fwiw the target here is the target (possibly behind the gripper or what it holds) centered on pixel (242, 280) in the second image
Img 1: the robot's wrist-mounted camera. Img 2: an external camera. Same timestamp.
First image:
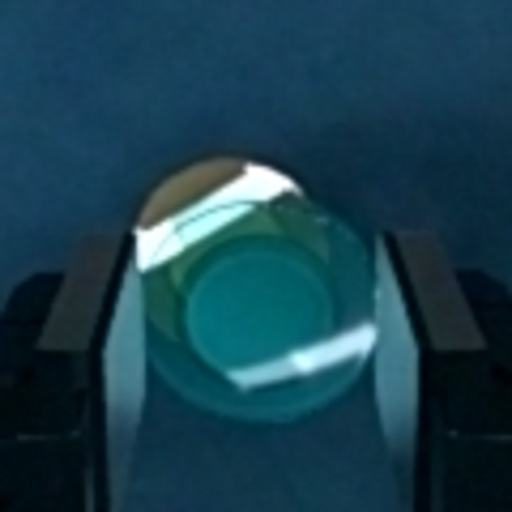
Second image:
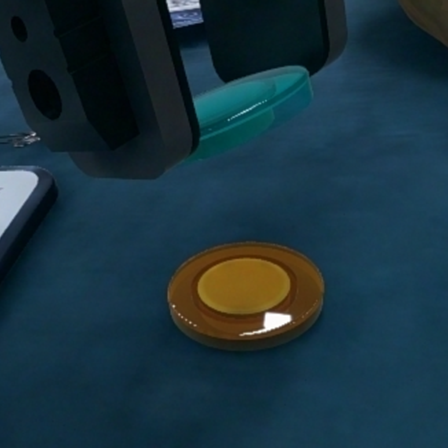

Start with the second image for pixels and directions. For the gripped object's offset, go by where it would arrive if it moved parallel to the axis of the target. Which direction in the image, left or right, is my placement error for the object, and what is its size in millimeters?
Left, 3 mm

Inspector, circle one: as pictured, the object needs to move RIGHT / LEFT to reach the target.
Right

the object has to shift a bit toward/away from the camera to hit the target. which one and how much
away, 4 mm

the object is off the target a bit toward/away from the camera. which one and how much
toward, 4 mm

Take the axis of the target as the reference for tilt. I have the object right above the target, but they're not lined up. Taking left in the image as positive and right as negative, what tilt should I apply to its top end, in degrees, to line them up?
-14°

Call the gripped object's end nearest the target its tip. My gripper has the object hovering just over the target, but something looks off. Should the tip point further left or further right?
Further left.

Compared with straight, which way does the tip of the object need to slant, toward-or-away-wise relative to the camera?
Away from the camera

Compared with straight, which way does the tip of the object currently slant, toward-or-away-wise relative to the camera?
Toward the camera

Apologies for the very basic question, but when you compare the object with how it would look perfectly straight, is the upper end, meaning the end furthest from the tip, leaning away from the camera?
Yes
